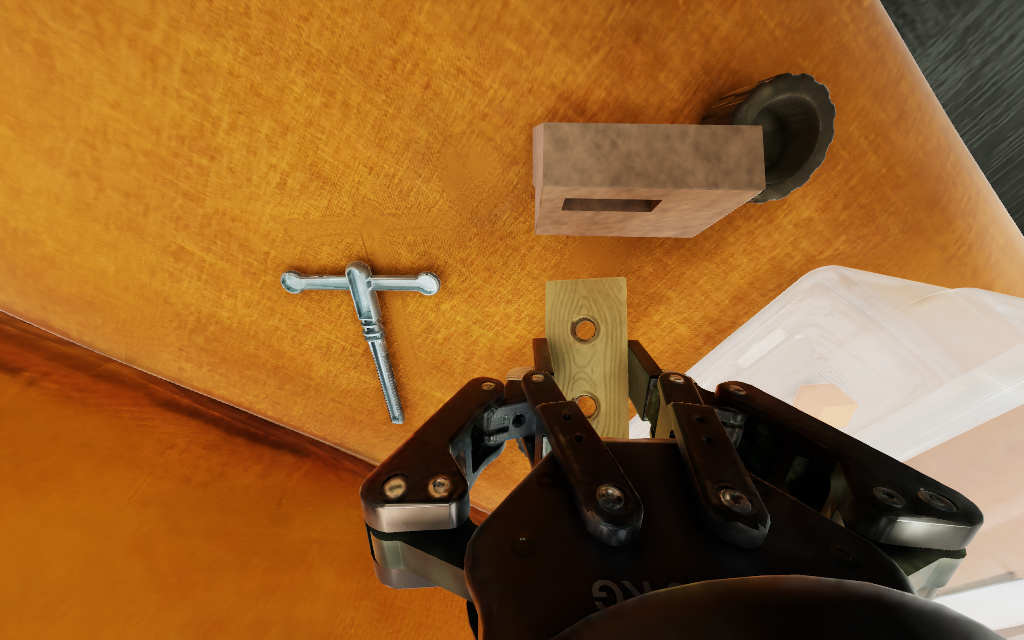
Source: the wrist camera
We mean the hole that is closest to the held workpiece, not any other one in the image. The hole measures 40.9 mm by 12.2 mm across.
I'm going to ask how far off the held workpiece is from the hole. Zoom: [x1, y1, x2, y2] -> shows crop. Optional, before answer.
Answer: [450, 130, 770, 450]
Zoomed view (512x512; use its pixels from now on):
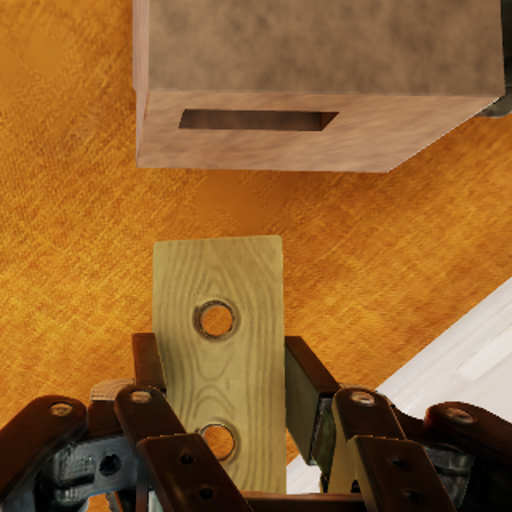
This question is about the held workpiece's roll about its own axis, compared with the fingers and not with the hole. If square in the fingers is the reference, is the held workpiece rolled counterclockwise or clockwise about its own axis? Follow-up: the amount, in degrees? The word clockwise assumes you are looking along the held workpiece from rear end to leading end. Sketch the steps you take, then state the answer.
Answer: Across its leading end, its midline runs from (156, 244) to (282, 238)
Square in the fingers, that would run from (155, 240) to (278, 242)
So it's rolled about 18° counterclockwise
Answer: counterclockwise, 18 degrees
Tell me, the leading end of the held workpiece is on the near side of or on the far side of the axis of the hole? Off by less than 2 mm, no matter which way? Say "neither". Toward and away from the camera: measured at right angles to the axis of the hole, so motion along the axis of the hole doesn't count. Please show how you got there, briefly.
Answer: Leading end at (216, 241), hole at (255, 120)
Gap along the axis ≈ 28.1 mm
Pushed straight in, it lands at (216, 155)
Its miss has a component of 32.1 px to the far side
Scale that way ≈ 1.35 px/mm
Offset = 32.1 / 1.35 = 23.8 mm
Answer: far side
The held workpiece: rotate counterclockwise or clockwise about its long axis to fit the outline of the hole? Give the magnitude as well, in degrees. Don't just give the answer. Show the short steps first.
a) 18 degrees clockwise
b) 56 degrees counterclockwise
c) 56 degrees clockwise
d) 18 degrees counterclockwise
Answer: Across its leading end, its midline runs from (156, 244) to (282, 238)
Matched to the hole, that would run from (155, 240) to (278, 242)
So it's rolled about 18° counterclockwise
Answer: a
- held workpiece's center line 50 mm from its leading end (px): (217, 401)
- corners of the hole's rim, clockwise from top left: (183, 108), (340, 111), (321, 131), (177, 128)
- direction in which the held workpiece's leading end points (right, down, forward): [0.02, -0.99, 0.12]
